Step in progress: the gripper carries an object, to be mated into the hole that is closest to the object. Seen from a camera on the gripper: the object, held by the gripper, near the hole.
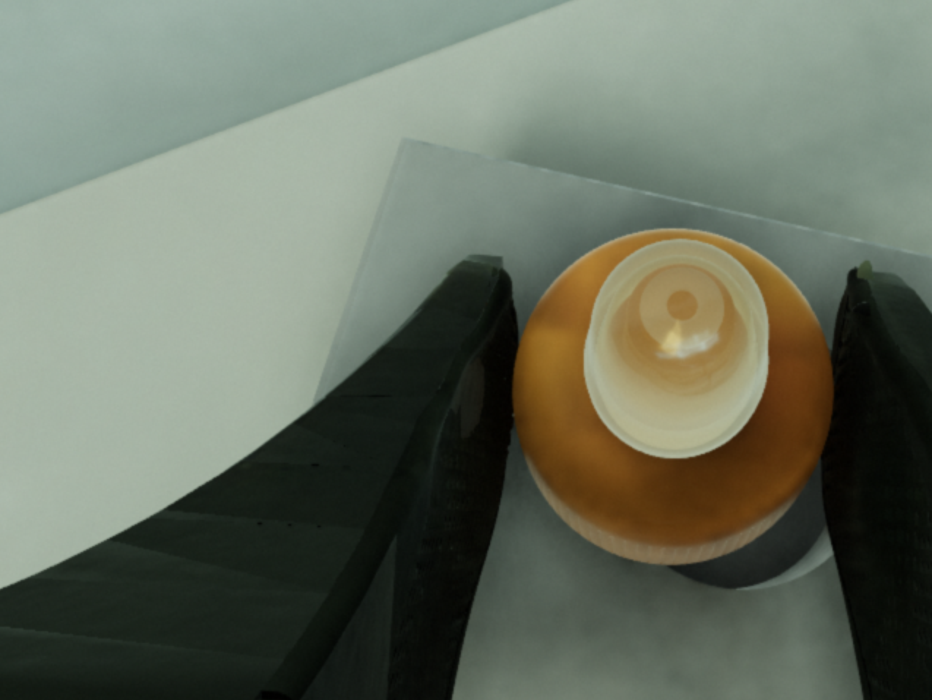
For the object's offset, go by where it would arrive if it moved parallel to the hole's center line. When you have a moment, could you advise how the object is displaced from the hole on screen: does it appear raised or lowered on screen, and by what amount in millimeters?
Raised, 2.0 mm
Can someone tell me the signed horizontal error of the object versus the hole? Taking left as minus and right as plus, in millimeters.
-8.9 mm
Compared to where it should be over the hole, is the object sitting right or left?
left
